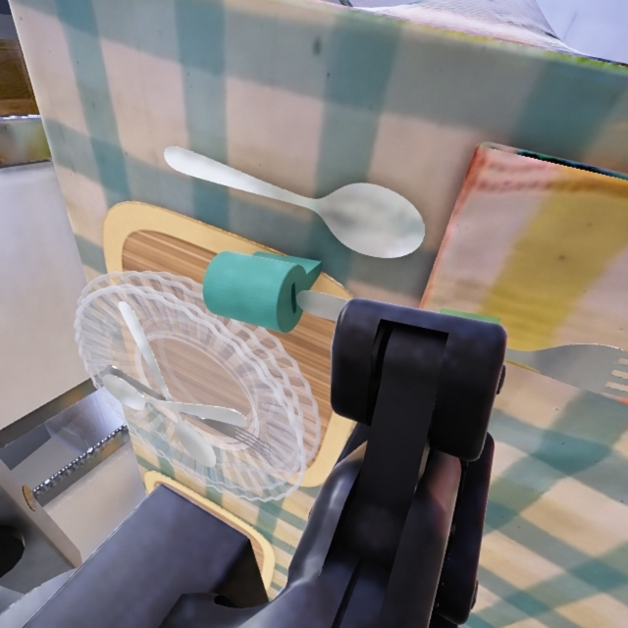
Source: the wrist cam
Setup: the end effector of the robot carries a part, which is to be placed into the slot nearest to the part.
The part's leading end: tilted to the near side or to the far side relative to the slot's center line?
Far side
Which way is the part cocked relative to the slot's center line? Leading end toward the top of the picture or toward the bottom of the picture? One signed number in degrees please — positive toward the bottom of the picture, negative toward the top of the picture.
0
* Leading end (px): (296, 299)
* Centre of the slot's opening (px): (293, 299)
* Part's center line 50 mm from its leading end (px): (385, 319)
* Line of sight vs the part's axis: 60°
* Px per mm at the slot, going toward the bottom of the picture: 1.8
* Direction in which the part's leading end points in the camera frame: [-0.87, -0.21, 0.44]
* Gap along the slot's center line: 3.0 mm
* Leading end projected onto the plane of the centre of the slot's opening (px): (291, 298)
